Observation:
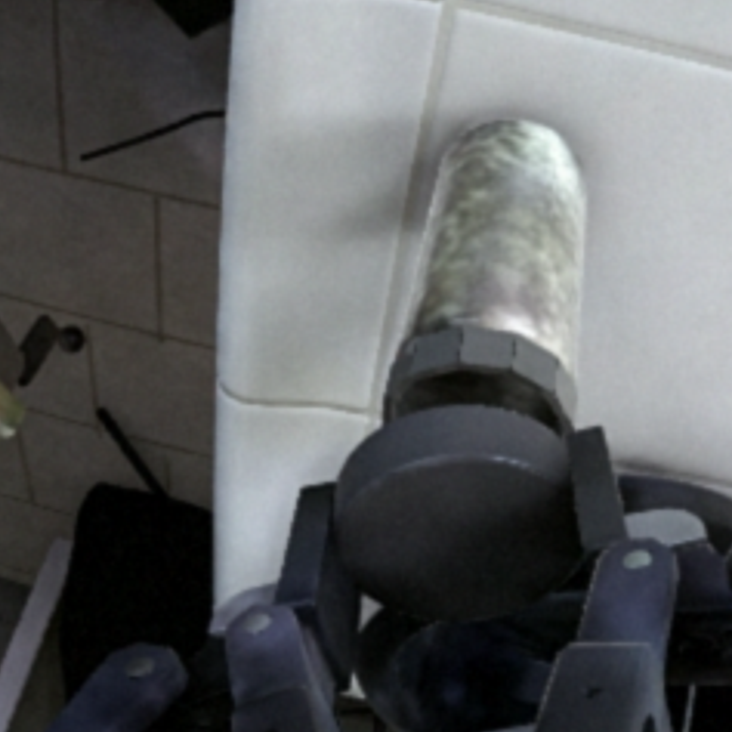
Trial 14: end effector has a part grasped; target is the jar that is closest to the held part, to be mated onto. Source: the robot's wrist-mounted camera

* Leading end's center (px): (458, 494)
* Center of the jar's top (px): (475, 432)
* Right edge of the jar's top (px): (573, 446)
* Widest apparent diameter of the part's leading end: 245 px
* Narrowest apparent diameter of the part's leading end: 167 px
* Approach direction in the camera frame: [0.13, -0.61, 0.79]
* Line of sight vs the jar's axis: 50°
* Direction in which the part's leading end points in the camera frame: [-0.06, -0.52, 0.85]
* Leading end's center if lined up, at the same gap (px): (462, 516)
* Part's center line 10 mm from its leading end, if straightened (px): (451, 538)
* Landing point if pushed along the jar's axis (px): (472, 409)
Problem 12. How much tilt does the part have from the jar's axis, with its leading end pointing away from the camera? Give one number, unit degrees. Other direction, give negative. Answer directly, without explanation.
7
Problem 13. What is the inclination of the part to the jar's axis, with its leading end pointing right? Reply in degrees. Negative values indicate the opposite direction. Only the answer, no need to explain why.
-10
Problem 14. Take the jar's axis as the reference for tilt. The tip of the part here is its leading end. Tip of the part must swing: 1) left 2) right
2
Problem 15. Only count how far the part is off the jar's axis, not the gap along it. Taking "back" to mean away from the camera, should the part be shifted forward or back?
back
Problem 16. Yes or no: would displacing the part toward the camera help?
No
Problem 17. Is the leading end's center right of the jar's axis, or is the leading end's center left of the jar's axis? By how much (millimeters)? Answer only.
Left, 1.4 mm
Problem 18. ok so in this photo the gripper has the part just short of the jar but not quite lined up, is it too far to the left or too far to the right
too far to the left
